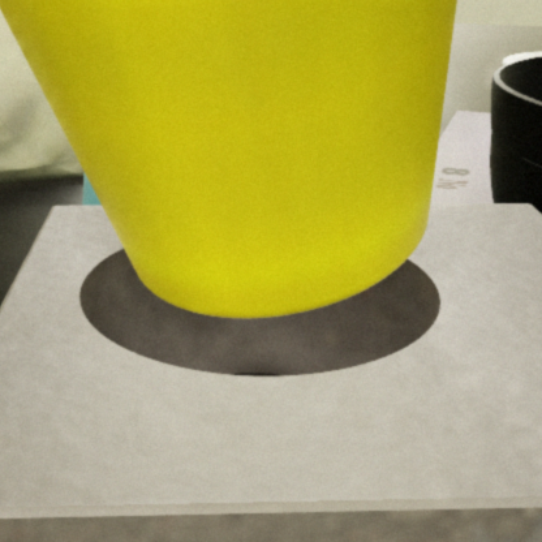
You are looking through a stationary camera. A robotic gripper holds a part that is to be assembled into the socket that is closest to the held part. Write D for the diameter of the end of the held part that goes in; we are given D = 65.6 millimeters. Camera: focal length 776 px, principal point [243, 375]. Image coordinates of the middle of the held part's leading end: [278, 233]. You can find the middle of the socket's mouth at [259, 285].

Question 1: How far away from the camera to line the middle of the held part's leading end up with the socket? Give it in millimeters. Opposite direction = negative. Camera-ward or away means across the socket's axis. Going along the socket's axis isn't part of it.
-5.4
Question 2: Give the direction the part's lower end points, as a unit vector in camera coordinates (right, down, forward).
[0.18, 0.75, 0.64]
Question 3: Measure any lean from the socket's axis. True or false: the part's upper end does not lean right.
true
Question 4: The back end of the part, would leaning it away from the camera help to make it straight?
Yes
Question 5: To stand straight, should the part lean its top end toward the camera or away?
away
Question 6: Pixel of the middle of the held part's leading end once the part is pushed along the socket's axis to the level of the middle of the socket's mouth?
[276, 274]
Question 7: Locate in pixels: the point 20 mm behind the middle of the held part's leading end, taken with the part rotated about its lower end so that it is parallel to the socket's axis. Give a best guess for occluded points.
[281, 124]
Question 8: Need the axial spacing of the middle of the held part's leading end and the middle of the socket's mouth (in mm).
8.1
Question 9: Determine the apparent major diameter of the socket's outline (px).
360
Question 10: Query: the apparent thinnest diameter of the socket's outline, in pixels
151
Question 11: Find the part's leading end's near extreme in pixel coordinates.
[282, 320]
